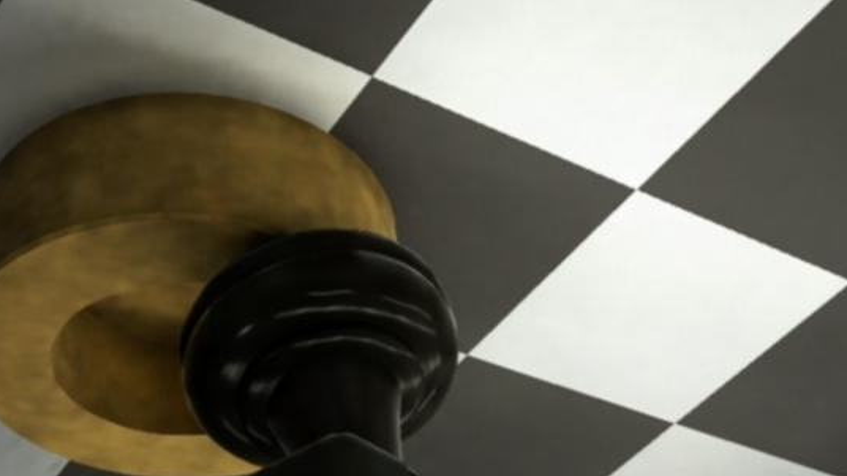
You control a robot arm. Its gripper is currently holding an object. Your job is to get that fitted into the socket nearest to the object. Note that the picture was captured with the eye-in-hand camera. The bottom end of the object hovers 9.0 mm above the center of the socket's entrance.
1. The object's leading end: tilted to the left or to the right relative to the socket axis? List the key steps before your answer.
Leading end at (314, 330)
10 mm back along its center line: (329, 393)
If it were straight, that would be at (315, 407)
The difference has a component of 12.4 px to the right
At about 9.87 px/mm, that's 12.4 / 9.87 = 1.3 mm
Its tail end leans asin(1.3 / 10) = 7° that way, so its leading end points to the left
Answer: Left
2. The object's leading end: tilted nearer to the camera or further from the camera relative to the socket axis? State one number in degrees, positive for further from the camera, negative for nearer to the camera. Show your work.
Leading end at (314, 330)
10 mm back along its center line: (329, 393)
If it were straight, that would be at (315, 407)
The difference has a component of 12.1 px nearer to the camera
At about 5.73 px/mm, that's 12.1 / 5.73 = 2.1 mm
Its tail end leans asin(2.1 / 10) = 12° that way, so its leading end points further from the camera
Answer: 12
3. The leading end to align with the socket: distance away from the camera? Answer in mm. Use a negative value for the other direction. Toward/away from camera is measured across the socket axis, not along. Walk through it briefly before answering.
Leading end at (314, 330), socket at (185, 363)
Gap along the axis ≈ 9.0 mm
Pushed straight in, it lands at (314, 266)
Its miss has a component of 99.3 px nearer to the camera
Scale that way ≈ 5.44 px/mm
Offset = 99.3 / 5.44 = 18.3 mm
Answer: 18.3
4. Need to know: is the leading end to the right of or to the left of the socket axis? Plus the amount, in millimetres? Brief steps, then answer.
Leading end at (314, 330), socket at (185, 363)
Gap along the axis ≈ 9.0 mm
Pushed straight in, it lands at (314, 266)
Its miss has a component of 125.9 px to the right
Scale that way ≈ 8.85 px/mm
Offset = 125.9 / 8.85 = 14.2 mm
Answer: 14.2 mm right
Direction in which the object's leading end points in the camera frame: [-0.26, -0.59, 0.77]
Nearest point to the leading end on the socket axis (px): (181, 426)
